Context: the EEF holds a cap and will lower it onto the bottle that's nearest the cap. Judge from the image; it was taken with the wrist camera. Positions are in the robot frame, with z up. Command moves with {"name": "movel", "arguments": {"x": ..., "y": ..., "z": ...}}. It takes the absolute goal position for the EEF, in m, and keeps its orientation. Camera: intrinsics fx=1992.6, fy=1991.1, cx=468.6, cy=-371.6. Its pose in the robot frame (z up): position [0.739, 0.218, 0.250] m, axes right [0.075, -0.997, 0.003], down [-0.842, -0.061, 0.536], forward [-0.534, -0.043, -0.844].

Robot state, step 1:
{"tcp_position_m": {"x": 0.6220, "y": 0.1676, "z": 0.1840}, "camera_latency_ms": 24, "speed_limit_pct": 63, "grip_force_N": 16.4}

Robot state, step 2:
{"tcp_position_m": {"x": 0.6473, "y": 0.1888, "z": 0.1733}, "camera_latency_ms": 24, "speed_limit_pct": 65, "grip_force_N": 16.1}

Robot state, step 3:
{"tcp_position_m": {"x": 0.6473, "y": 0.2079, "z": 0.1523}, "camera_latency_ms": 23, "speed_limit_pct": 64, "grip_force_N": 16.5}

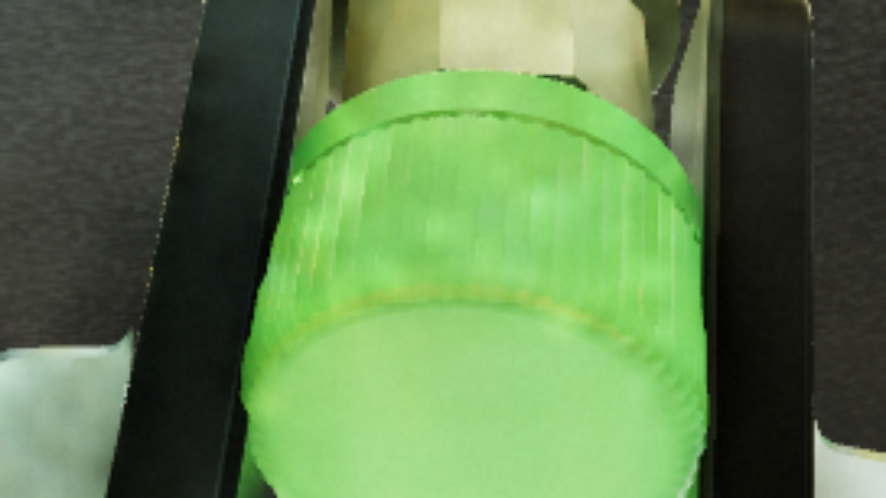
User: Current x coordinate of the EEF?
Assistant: 0.6473
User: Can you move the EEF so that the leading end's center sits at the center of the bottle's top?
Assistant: {"name": "movel", "arguments": {"x": 0.6472, "y": 0.2077, "z": 0.1490}}
